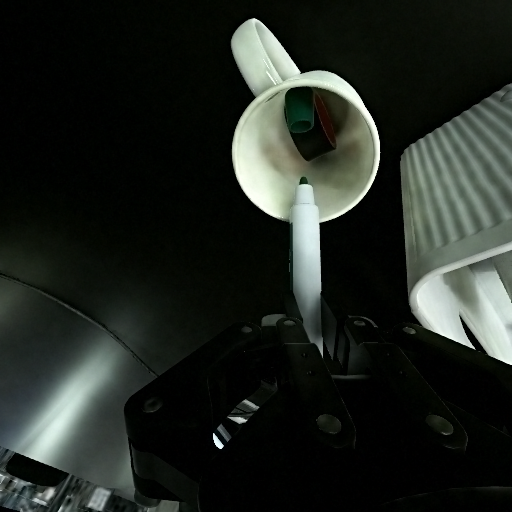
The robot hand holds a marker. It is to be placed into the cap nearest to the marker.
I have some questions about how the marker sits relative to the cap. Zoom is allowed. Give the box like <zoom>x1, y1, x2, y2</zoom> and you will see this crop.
<zoom>230, 70, 420, 260</zoom>
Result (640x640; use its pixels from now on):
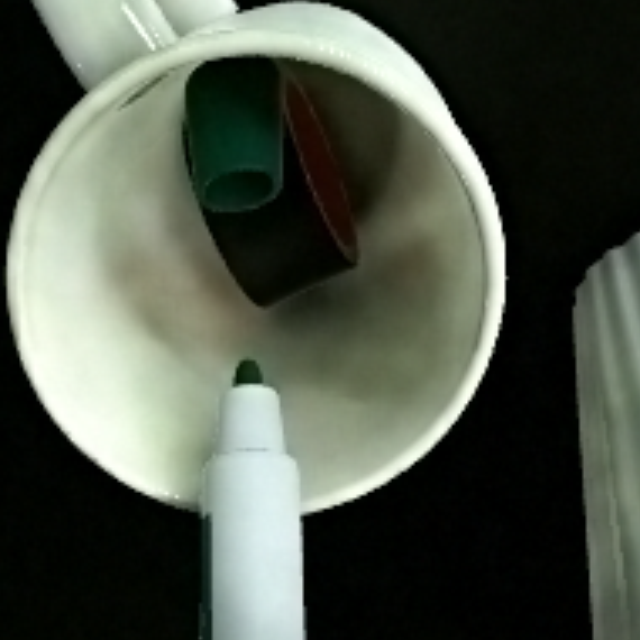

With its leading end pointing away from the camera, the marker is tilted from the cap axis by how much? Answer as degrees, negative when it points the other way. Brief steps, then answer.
If it were straight, the marker would be seen about 68° from end-on
It's seen about 63° from end-on
Its tail end leans 68 - 63 = 5° toward the camera, so its leading end points away from the camera
=> 5

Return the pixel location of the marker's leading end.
(247, 362)

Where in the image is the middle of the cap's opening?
(239, 190)

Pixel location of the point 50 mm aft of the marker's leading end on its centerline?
(252, 621)

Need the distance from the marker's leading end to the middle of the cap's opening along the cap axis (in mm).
35.1 mm

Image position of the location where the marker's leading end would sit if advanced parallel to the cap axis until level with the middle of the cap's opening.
(242, 188)

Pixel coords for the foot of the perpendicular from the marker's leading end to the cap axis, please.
(244, 364)
